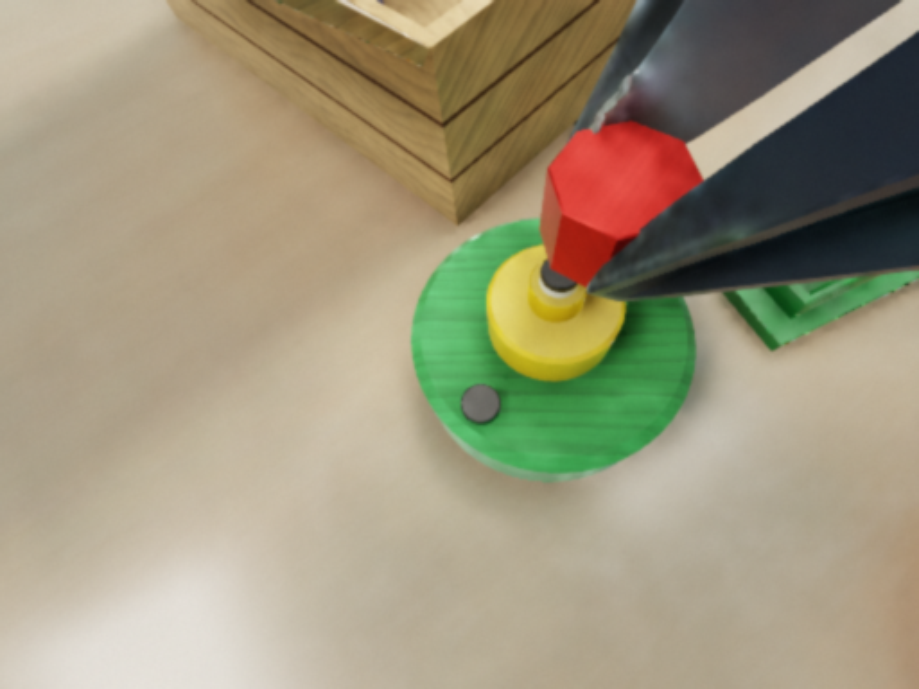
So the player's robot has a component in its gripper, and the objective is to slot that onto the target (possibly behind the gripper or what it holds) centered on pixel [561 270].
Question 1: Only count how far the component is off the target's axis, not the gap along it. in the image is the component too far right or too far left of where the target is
too far right
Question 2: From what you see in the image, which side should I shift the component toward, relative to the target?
The left
